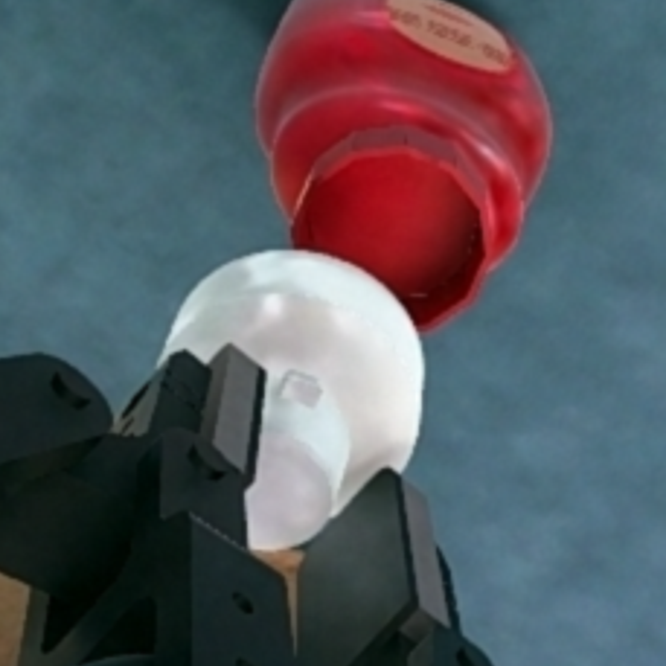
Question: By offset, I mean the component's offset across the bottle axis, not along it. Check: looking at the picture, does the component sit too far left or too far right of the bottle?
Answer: Too far left

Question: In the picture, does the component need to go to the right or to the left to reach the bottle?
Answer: It needs to go to the right.

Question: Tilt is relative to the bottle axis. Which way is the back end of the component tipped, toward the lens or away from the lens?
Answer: Away from the lens

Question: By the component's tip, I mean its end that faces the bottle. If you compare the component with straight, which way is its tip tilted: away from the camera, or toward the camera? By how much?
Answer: Toward the camera, 8 degrees

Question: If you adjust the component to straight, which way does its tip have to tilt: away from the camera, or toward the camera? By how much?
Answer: Away from the camera, 8 degrees

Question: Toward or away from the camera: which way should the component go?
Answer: Toward the camera

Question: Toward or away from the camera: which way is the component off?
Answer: Away from the camera

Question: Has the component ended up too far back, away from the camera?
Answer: Yes
